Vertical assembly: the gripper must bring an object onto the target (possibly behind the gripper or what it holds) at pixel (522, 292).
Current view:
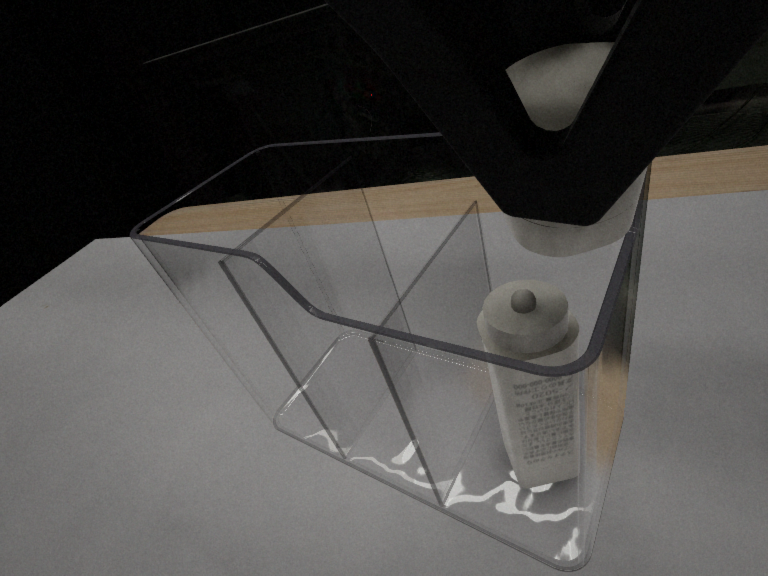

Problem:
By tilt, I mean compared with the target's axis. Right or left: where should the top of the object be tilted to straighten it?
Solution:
left

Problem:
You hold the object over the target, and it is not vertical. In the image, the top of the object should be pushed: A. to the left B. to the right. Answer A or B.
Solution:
A

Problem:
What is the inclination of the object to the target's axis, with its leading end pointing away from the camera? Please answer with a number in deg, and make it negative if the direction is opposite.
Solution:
14.0

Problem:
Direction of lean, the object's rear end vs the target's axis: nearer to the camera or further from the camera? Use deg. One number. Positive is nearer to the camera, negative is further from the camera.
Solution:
14.0

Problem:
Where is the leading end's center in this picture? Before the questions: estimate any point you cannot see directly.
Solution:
(564, 211)

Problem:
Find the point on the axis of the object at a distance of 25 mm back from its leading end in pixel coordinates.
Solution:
(576, 92)

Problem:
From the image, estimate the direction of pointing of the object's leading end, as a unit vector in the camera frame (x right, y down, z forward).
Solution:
[0.26, 0.59, 0.77]

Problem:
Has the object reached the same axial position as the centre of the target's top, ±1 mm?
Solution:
No

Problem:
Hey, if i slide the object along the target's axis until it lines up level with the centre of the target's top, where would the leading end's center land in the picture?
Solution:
(566, 284)

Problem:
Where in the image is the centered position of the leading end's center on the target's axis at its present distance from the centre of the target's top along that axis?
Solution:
(515, 221)
